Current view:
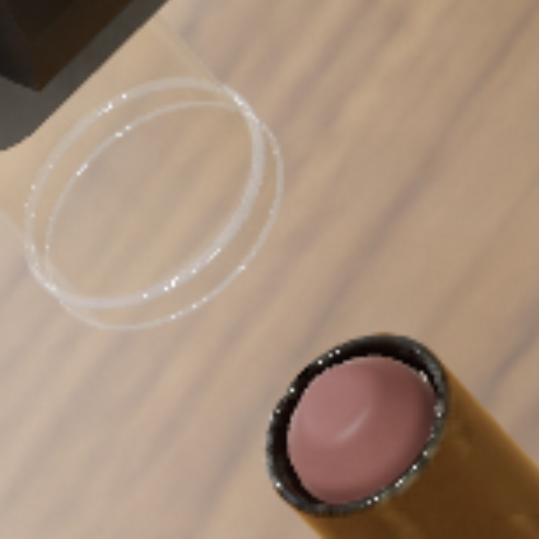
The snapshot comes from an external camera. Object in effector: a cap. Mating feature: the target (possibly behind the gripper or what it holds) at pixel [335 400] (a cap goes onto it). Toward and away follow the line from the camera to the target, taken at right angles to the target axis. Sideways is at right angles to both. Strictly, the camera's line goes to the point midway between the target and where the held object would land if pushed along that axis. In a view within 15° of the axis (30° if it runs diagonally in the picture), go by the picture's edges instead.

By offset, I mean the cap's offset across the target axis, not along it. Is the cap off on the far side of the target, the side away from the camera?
No
